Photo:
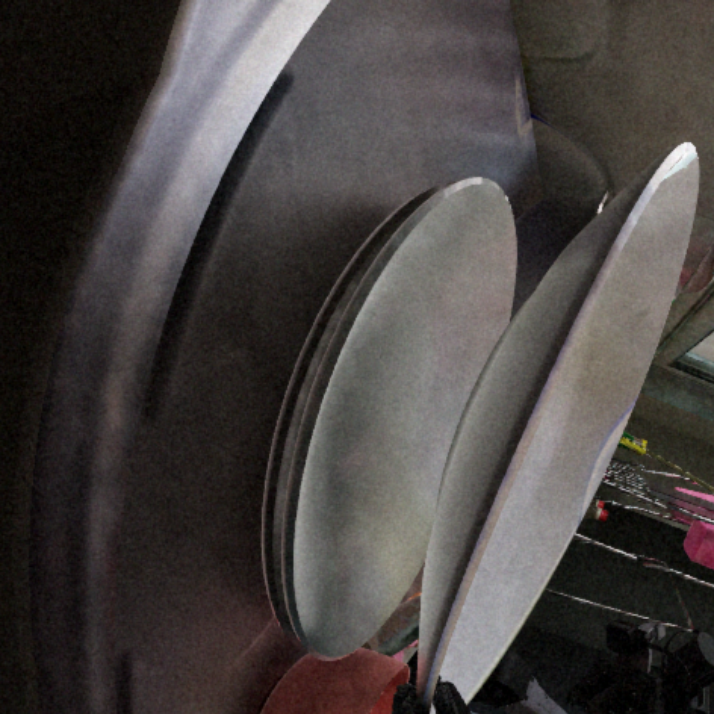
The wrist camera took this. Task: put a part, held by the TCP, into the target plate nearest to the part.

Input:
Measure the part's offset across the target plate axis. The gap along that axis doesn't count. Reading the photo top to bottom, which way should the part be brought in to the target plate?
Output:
Toward the bottom
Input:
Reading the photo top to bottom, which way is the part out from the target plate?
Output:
Toward the top
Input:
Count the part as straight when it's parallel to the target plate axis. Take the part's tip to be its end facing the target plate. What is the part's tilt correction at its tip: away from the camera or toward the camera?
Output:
The tip needs 8° toward the camera.
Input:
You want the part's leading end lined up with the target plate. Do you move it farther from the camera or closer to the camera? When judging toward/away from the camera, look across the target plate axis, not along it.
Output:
farther
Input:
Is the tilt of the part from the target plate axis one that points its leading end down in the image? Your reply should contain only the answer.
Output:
no
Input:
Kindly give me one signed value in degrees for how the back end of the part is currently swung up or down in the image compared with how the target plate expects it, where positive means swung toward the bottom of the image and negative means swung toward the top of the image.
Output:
+5°
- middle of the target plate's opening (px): x=434, y=431
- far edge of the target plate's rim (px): x=476, y=439
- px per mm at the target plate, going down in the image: 2.4
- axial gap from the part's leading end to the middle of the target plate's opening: 34.6 mm
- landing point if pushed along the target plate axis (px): x=428, y=390
